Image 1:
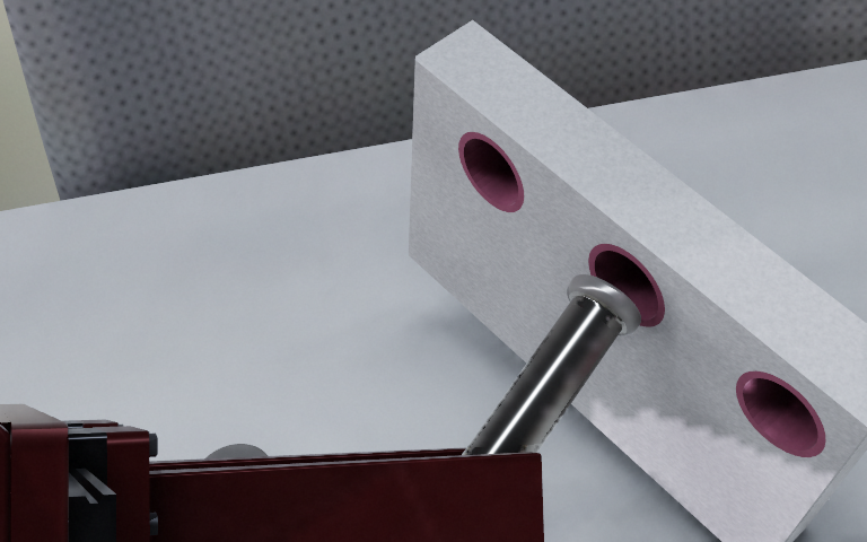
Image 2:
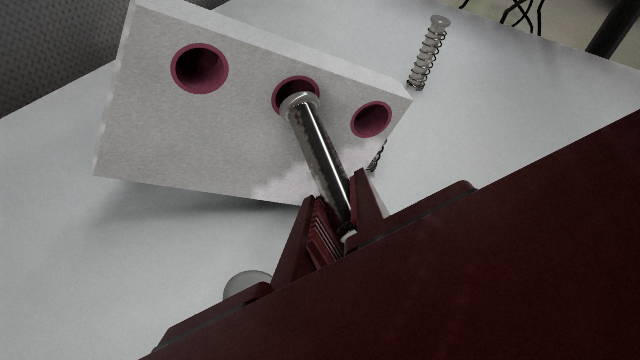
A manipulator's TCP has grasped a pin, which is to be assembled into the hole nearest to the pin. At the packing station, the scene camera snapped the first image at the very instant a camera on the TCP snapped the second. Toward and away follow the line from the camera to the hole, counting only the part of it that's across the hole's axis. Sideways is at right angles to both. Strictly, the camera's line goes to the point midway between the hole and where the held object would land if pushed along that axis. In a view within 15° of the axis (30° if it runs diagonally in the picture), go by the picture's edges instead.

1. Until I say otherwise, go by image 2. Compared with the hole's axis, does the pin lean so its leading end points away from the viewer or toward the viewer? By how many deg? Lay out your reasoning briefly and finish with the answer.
If it were straight, the pin would be seen about 37° from end-on
It's seen about 54° from end-on
Its tail end leans 54 - 37 = 17° away from the viewer, so its leading end points toward the viewer
Answer: Toward, 17°

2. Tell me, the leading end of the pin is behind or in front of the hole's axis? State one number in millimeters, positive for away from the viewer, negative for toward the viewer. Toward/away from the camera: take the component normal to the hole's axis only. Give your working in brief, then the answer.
Image 2: leading end at [298, 104], hole at [295, 97]
Image 1: leading end at [608, 298], hole at [625, 285]
Let g be the gap along the axis, d the offset away from image 2's camera, and s the offset to the right in image 2
s ≈ -0.3 mm
In image 2 it looks 2.8 mm out along the axis: 0.59 g + 0.81 d = 2.8
In image 1 it looks 4.4 mm out along the axis: 0.86 g + 0.21 d - 0.47 s = 4.4
Solving: g = 5.0 mm, d = -0.2 mm
Answer: -0.2

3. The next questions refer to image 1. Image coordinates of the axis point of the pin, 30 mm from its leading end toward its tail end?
[527, 414]

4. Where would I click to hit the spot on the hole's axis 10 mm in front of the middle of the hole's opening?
[593, 312]

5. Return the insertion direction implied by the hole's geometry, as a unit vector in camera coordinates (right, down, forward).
[0.73, -0.54, 0.41]

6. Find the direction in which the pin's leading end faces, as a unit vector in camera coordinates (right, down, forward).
[0.58, -0.76, 0.30]

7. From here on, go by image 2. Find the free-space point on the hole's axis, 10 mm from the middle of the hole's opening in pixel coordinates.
[302, 111]

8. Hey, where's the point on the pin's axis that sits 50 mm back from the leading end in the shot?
[344, 210]

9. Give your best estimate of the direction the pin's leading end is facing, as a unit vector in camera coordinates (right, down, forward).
[-0.35, -0.83, 0.44]

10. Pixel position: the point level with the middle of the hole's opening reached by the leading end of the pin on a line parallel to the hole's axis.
[294, 97]

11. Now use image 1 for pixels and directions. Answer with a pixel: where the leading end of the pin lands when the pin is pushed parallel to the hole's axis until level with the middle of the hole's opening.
[624, 285]

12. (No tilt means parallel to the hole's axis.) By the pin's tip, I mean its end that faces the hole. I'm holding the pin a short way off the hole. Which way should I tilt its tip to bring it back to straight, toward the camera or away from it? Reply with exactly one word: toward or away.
away
